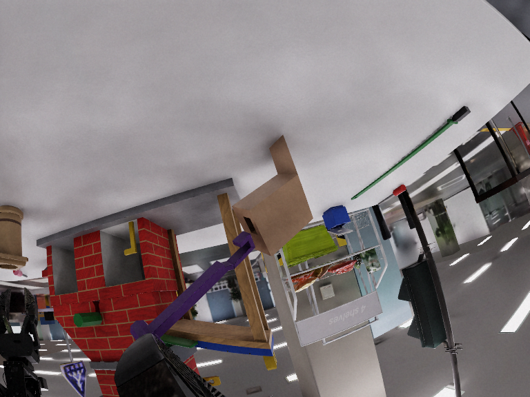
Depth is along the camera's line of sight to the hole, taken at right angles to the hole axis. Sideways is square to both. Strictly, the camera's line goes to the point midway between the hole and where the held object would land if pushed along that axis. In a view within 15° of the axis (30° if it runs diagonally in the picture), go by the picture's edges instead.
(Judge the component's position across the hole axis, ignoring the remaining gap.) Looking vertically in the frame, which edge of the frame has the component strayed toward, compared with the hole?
The bottom edge
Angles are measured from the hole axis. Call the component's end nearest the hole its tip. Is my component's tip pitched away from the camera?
Yes.
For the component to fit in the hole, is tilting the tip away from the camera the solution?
No
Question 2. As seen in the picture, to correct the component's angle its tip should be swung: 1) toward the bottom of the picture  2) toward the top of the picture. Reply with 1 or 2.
1
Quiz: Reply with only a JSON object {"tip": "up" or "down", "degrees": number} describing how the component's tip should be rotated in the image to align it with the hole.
{"tip": "down", "degrees": 5}
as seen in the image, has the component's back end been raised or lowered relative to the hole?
it's been lowered.
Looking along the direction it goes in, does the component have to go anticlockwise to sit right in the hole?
Yes
